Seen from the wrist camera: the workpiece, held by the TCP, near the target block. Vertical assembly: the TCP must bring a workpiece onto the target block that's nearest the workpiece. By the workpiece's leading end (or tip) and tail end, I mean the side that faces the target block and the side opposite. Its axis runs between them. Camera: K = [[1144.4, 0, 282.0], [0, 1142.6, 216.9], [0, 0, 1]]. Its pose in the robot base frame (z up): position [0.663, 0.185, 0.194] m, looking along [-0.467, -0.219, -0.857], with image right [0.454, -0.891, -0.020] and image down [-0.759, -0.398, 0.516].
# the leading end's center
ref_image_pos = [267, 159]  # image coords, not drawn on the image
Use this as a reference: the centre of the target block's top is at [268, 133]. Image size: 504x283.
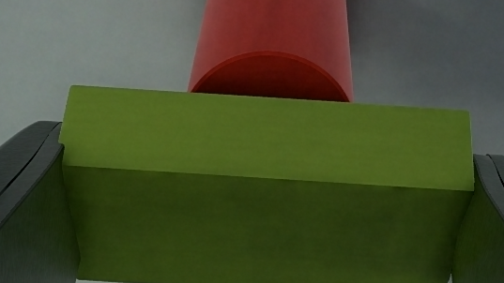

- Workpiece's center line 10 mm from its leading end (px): [262, 220]
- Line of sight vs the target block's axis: 27°
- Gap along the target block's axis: 7.3 mm
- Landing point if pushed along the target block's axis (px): [269, 135]
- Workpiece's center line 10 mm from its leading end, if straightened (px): [265, 197]
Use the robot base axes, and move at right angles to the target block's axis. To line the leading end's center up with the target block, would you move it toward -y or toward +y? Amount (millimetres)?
0.2 mm +y
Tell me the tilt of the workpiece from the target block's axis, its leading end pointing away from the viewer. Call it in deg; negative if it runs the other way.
-23
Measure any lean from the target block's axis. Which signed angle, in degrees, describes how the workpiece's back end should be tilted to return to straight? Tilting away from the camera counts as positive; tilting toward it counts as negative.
-23°
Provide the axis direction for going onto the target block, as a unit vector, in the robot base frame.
[0.00, 0.00, -1.00]
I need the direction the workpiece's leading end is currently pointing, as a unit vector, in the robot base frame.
[0.36, 0.15, -0.92]
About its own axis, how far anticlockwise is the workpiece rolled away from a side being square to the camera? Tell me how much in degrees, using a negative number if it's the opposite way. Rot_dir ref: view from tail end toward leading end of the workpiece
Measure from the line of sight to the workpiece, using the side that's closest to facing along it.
1
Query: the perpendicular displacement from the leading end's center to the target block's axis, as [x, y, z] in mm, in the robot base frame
[0.2, 0.2, 0.0]
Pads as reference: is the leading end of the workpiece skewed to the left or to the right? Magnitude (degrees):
0°
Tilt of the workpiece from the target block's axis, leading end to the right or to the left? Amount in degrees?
0°
